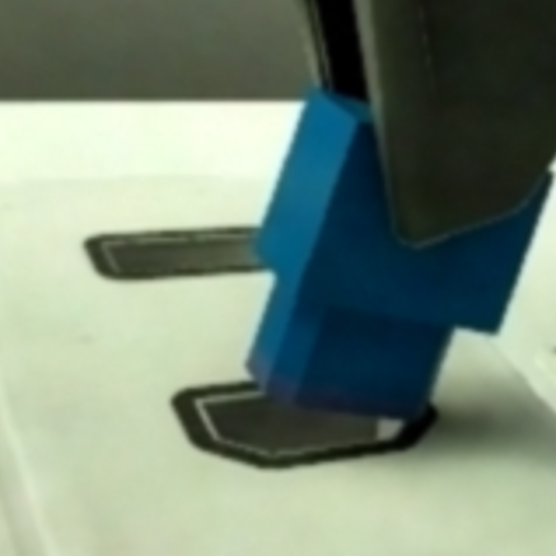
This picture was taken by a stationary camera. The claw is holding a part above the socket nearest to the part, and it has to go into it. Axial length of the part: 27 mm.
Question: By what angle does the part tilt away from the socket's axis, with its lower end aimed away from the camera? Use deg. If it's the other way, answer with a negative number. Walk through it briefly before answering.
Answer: If it were straight, the part would be seen about 61° from end-on
It's seen about 72° from end-on
Its top leans 72 - 61 = 11° away from the camera, so its lower end points toward the camera
Final answer: -11
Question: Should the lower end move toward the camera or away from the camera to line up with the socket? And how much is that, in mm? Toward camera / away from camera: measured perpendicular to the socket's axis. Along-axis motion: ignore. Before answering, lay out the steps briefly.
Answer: Lower end at (339, 396), socket at (312, 416)
Gap along the axis ≈ 2.9 mm
Pushed straight in, it lands at (335, 424)
Its miss has a component of 6.2 px toward the camera
Scale that way ≈ 5.56 px/mm
Offset = 6.2 / 5.56 = 1.1 mm
Final answer: Away, 1.1 mm
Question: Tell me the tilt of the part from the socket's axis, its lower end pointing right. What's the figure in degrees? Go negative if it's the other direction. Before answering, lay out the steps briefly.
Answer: Lower end at (339, 396)
10 mm back along its center line: (375, 297)
If it were straight, that would be at (352, 299)
The difference has a component of 22.3 px right
At about 10.99 px/mm, that's 22.3 / 10.99 = 2.0 mm
Its top leans asin(2.0 / 10) = 12° that way, so its lower end points left
Final answer: -12
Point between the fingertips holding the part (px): (432, 198)
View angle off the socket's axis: 60 degrees
